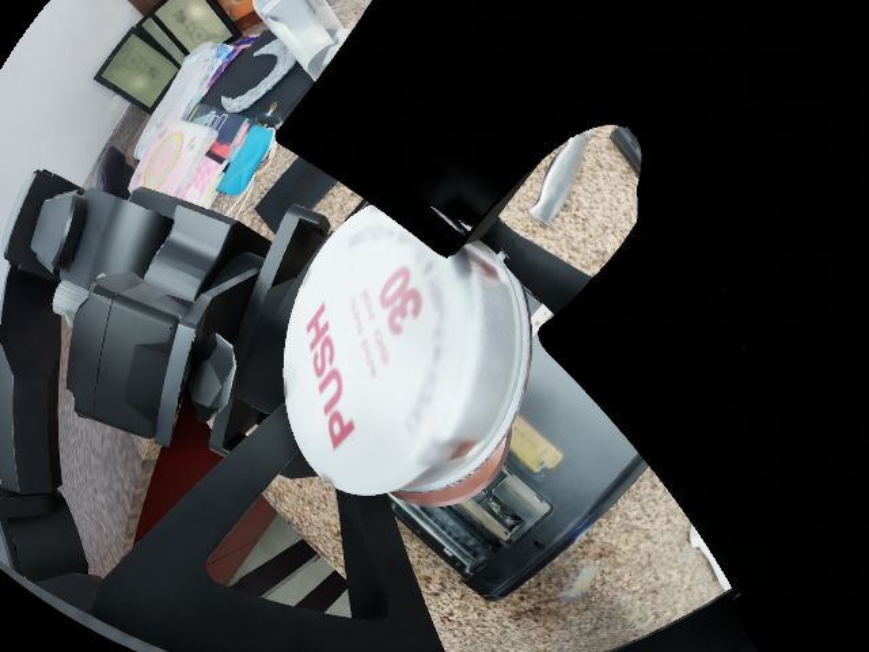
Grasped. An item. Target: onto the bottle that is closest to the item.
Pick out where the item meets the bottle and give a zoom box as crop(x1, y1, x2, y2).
crop(90, 80, 600, 590)
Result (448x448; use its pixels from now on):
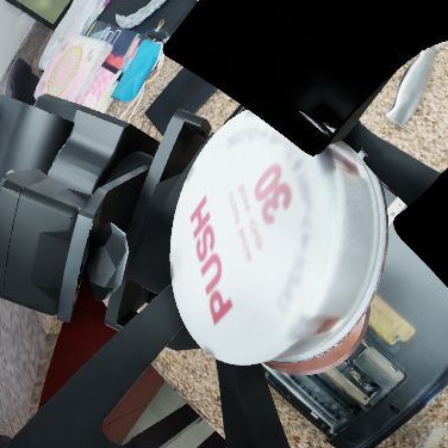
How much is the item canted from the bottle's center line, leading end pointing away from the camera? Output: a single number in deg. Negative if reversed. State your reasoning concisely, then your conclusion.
Leading end at (274, 238)
10 mm back along its center line: (242, 231)
If it were straight, that would be at (258, 235)
The difference has a component of 17.4 px farther from the camera
At about 4.3 px/mm, that's 17.4 / 4.3 = 4.0 mm
Its tail end leans asin(4.0 / 10) = 24° that way, so its leading end points closer to the camera
Answer: -24
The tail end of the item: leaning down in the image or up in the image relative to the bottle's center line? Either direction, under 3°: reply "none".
Up
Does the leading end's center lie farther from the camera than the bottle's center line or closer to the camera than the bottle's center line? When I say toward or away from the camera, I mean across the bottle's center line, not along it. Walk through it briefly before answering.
Leading end at (274, 238), bottle at (294, 305)
Gap along the axis ≈ 27.7 mm
Pushed straight on, it lands at (303, 242)
Its miss has a component of 24.0 px closer to the camera
Scale that way ≈ 2.94 px/mm
Offset = 24.0 / 2.94 = 8.2 mm
Answer: Closer
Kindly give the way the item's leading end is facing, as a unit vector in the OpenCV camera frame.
[0.65, 0.20, 0.73]
